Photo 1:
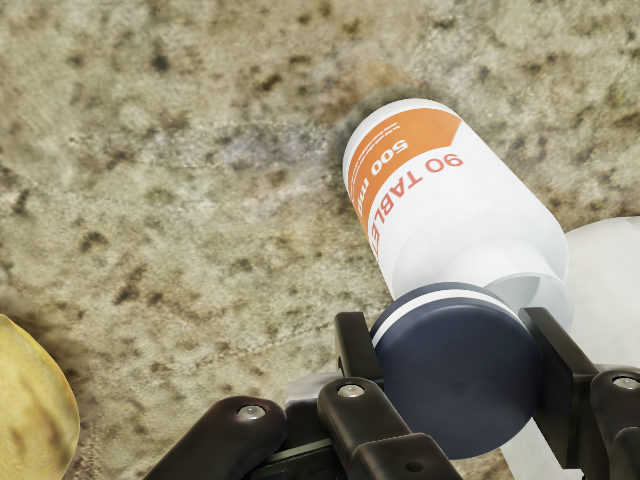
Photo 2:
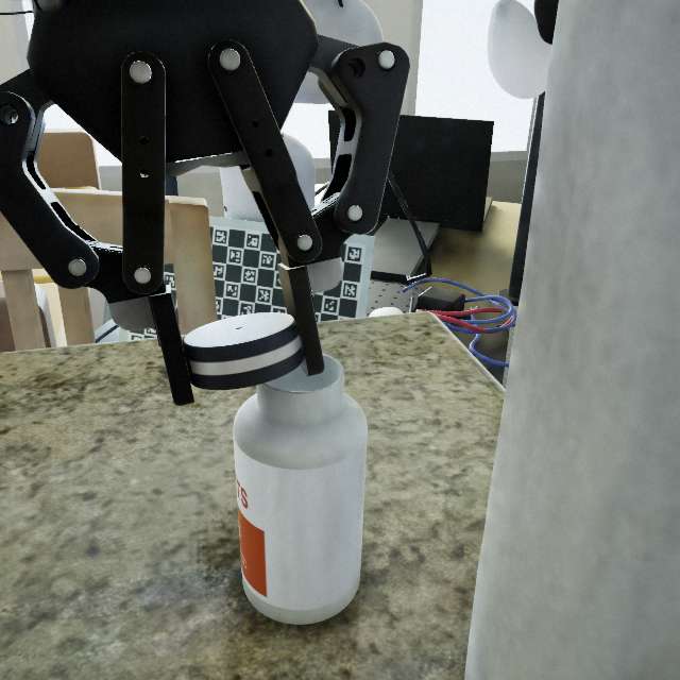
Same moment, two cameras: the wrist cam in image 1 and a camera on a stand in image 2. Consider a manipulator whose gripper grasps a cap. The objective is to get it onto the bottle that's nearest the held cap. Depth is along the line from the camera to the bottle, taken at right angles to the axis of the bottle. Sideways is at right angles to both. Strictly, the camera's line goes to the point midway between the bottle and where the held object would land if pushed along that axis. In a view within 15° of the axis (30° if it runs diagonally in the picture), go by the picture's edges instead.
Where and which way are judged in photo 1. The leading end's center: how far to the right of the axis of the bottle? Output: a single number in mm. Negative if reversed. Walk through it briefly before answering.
Leading end at (444, 357), bottle at (514, 324)
Gap along the axis ≈ 5.5 mm
Pushed straight on, it lands at (437, 342)
Its miss has a component of 75.2 px to the left
Scale that way ≈ 4.03 px/mm
Offset = 75.2 / 4.03 = 18.7 mm
Answer: -18.7
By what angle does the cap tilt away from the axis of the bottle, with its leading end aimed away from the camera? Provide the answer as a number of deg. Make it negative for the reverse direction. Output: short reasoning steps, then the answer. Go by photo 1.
If it were straight, the cap would be seen about 44° from end-on
It's seen about 30° from end-on
Its back end leans 44 - 30 = 14° nearer to the camera, so its leading end points further from the camera
Answer: +14
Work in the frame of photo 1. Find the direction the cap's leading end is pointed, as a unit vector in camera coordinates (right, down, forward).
[-0.03, -0.31, 0.95]
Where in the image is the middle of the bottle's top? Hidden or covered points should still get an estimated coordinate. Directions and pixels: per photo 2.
(300, 370)
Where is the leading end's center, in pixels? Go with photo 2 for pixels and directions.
(247, 368)
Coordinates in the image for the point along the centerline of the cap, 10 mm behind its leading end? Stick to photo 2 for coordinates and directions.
(241, 340)
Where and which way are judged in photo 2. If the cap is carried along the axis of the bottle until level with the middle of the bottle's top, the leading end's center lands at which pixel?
(247, 382)
